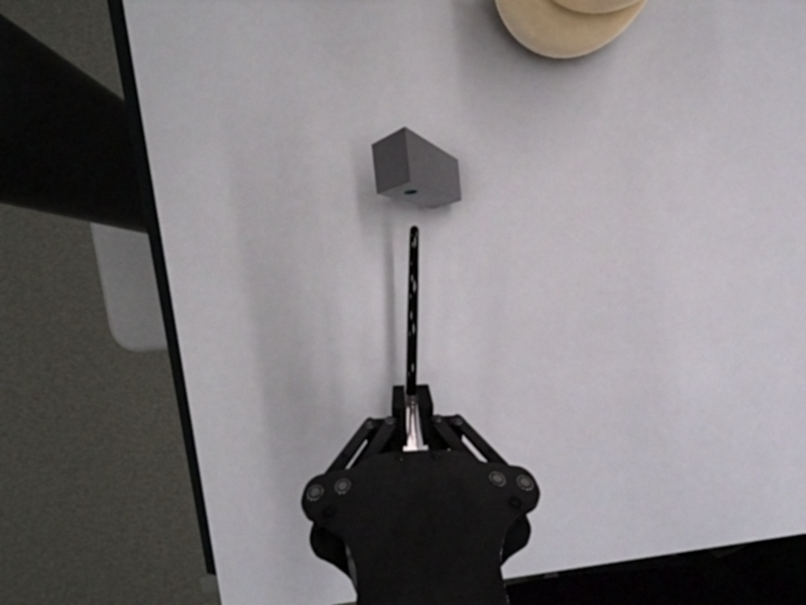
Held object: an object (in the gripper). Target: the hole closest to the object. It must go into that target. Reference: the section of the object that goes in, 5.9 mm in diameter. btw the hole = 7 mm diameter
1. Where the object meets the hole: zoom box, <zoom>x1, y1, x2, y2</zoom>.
<zoom>370, 170, 480, 280</zoom>
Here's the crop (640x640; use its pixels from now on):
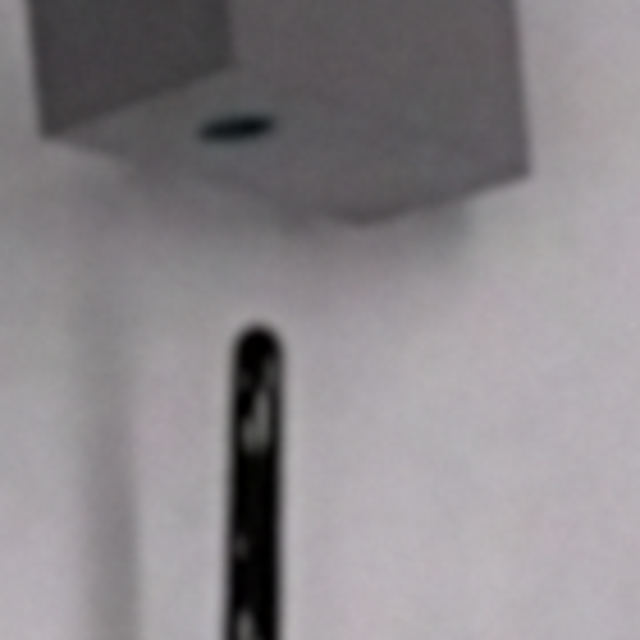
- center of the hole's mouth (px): (236, 129)
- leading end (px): (258, 323)
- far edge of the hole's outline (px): (237, 140)
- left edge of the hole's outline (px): (200, 133)
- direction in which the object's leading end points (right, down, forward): [0.01, -1.00, -0.09]
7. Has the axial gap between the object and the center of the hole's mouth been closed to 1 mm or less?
no
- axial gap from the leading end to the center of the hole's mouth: 19 mm
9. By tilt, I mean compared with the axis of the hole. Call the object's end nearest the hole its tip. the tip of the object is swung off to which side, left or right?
right
